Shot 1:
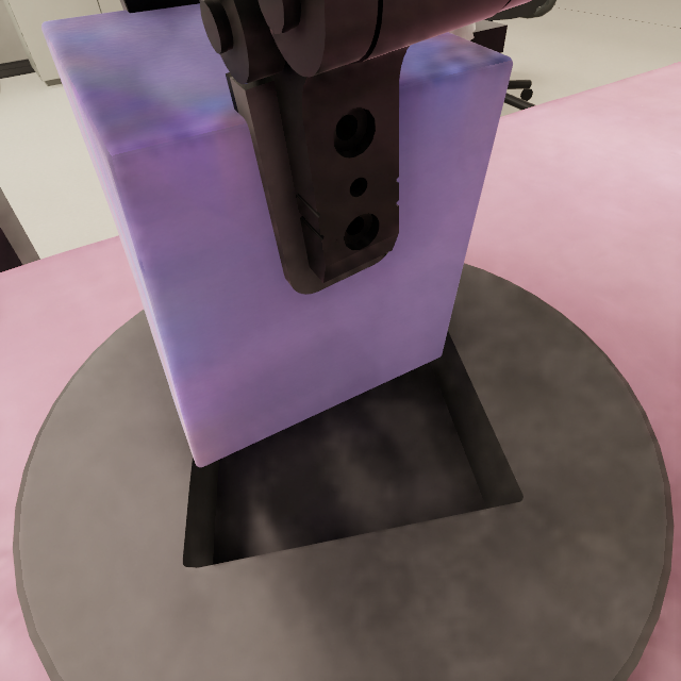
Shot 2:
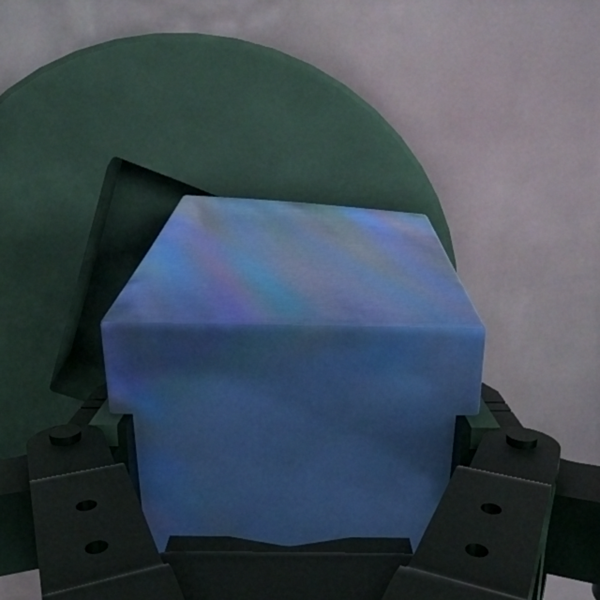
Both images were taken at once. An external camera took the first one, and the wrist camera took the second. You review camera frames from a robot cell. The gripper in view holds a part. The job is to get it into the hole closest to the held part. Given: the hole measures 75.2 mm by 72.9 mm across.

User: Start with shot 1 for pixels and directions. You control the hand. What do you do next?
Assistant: Tilt the part's tail end 3.5 deg further from the camera, pivoting on its leading end. Turn it 19.1 deg clockwise, as seen from its tail end. Move the part 12.5 mm to the right and 29.0 mm nearer to the camera. Then guide it straight in.
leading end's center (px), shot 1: (282, 327)
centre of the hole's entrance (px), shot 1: (337, 406)
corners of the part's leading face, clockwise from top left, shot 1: (137, 296), (336, 235), (448, 362), (198, 471)
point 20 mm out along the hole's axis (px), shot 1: (333, 354)
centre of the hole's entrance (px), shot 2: (194, 319)
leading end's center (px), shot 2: (301, 321)
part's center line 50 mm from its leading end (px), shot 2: (301, 409)
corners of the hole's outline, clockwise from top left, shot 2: (112, 155), (356, 248), (263, 456), (40, 388)
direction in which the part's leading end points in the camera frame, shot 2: [0.01, -0.36, 0.93]
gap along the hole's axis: 4.6 mm
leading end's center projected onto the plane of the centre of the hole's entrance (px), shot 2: (300, 315)
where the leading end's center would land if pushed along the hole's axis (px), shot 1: (284, 338)
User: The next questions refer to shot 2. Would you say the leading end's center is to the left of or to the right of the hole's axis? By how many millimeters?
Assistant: right, 31.5 mm
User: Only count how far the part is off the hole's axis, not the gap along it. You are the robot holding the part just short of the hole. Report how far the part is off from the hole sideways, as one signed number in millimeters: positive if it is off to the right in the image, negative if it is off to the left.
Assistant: +31.5 mm
